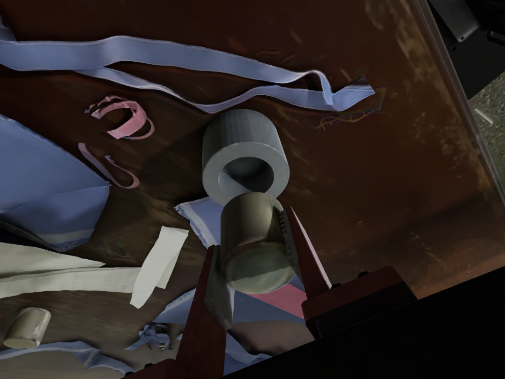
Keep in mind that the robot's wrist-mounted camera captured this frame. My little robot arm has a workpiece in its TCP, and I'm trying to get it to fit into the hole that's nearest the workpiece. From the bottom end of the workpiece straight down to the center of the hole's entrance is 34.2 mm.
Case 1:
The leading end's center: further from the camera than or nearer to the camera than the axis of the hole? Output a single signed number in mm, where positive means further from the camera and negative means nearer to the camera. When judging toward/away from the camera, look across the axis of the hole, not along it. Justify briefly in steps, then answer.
Leading end at [252, 217], hole at [246, 179]
Gap along the axis ≈ 34.2 mm
Pushed straight in, it lands at [246, 180]
Its miss has a component of 0.5 px further from the camera
Scale that way ≈ 1.09 px/mm
Offset = 0.5 / 1.09 = 0.5 mm
Final answer: 0.5
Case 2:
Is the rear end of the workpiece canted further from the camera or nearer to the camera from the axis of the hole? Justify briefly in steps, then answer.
If it were straight, the workpiece would be seen about 49° from end-on
It's seen about 38° from end-on
Its rear end leans 49 - 38 = 11° nearer to the camera, so its leading end points further from the camera
Final answer: Nearer
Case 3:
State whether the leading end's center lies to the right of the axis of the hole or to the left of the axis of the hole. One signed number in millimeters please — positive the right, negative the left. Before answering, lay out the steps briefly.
Leading end at [252, 217], hole at [246, 179]
Gap along the axis ≈ 34.2 mm
Pushed straight in, it lands at [246, 180]
Its miss has a component of 0.2 px to the right
Scale that way ≈ 1.44 px/mm
Offset = 0.2 / 1.44 = 0.1 mm
Final answer: 0.1
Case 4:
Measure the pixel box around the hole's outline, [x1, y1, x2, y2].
[218, 156, 274, 199]
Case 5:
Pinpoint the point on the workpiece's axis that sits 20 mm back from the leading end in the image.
[255, 239]
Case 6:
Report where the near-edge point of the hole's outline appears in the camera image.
[242, 157]
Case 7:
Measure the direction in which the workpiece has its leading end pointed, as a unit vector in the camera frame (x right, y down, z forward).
[-0.10, -0.53, 0.84]
